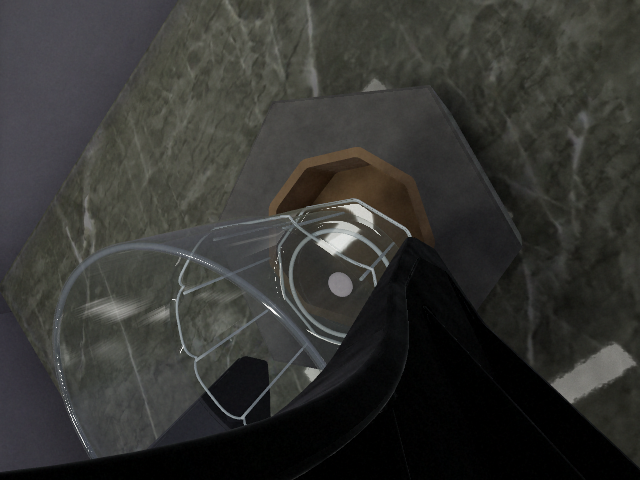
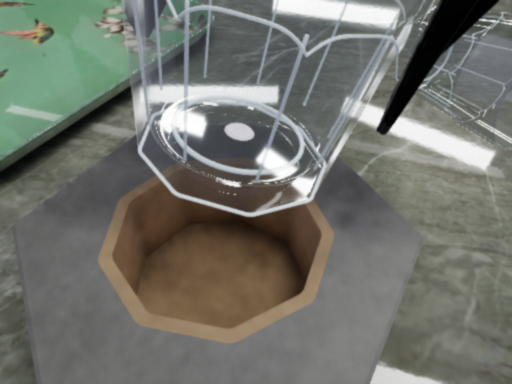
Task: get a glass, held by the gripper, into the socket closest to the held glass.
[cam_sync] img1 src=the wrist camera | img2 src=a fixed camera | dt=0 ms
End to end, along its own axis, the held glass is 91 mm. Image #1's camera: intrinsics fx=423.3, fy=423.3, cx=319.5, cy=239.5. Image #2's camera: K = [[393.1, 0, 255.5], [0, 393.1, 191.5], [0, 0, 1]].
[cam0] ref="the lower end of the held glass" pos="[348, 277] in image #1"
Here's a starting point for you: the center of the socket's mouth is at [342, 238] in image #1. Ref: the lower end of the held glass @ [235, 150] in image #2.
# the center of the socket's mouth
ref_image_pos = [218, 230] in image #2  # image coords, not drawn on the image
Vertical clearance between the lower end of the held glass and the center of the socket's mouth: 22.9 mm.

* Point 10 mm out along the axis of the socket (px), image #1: [333, 240]
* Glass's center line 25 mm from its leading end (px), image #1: [320, 303]
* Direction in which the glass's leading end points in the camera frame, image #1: [0.43, -0.28, 0.86]
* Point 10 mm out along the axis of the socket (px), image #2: [217, 212]
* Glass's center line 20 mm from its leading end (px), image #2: [246, 98]
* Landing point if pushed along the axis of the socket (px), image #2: [236, 197]
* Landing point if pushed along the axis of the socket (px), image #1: [366, 268]

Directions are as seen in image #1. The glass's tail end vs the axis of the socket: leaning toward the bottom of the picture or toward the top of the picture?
Down

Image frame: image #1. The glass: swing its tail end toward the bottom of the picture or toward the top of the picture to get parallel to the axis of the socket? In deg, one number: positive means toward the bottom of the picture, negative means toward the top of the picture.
-10.2

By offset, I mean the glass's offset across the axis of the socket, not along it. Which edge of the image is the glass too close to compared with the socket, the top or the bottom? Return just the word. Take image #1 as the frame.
bottom

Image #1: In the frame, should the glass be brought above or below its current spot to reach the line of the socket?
Above

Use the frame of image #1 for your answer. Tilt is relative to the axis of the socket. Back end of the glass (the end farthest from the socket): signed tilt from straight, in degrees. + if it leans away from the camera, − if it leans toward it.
5.4°

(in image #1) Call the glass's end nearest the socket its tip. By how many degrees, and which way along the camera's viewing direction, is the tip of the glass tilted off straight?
5.4° toward the camera

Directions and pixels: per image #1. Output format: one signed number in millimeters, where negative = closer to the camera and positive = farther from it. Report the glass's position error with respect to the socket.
-6.4

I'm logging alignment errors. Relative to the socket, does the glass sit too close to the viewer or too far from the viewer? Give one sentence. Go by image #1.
It sits too close to the viewer.
